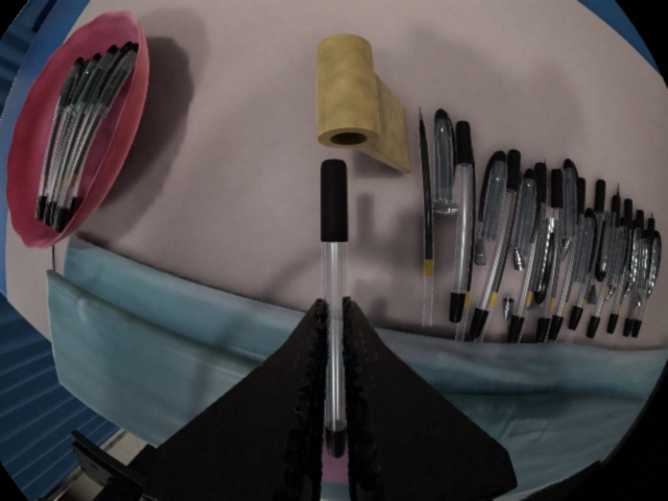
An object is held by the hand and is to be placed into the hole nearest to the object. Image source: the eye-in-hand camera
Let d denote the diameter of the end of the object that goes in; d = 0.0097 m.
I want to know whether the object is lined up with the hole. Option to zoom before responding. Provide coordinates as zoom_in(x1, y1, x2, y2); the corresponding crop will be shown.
zoom_in(220, 60, 400, 240)
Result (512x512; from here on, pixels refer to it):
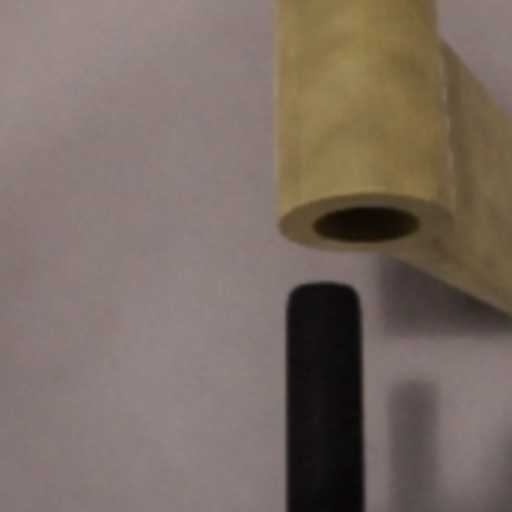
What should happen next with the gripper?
Shift the object 5.8 mm right and 2.8 mm farther from the camera. Then guide it straight in.
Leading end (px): [323, 290]
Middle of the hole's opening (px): [366, 225]
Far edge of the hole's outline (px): [365, 243]
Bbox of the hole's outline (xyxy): [312, 206, 420, 243]
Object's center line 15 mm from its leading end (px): [324, 407]
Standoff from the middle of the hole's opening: 9.5 mm
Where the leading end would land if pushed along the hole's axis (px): [321, 220]
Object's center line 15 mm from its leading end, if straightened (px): [327, 407]
